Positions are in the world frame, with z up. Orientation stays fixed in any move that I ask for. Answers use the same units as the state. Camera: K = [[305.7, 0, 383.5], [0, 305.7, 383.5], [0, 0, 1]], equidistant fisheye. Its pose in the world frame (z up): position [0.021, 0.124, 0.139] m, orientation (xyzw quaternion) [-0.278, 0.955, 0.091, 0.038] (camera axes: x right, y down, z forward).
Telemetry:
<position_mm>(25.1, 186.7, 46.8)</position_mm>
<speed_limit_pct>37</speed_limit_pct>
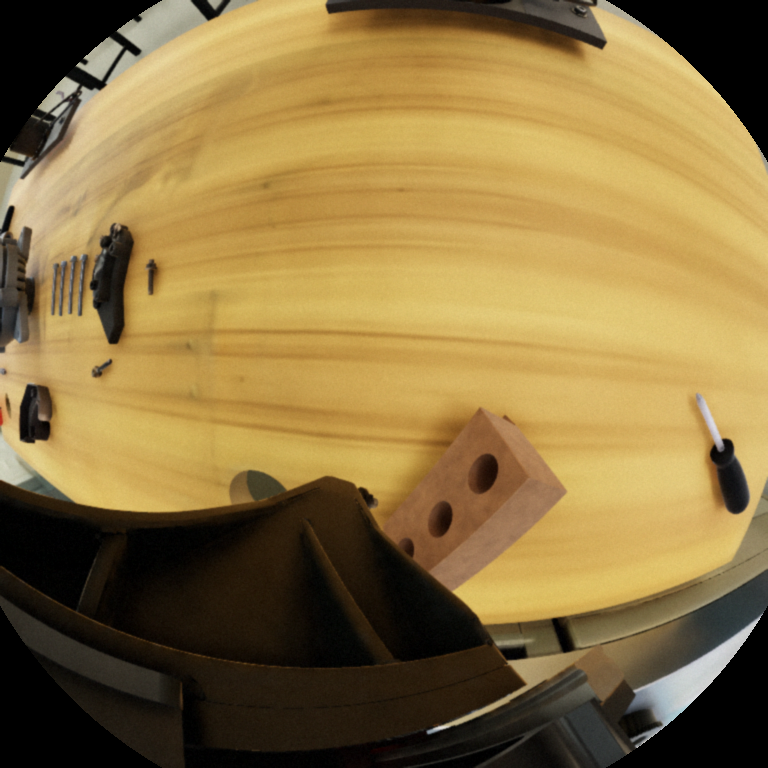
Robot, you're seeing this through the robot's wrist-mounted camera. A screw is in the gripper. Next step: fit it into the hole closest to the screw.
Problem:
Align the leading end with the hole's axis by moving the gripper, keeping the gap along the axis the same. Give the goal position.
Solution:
(23.8, 183.2, 50.8)
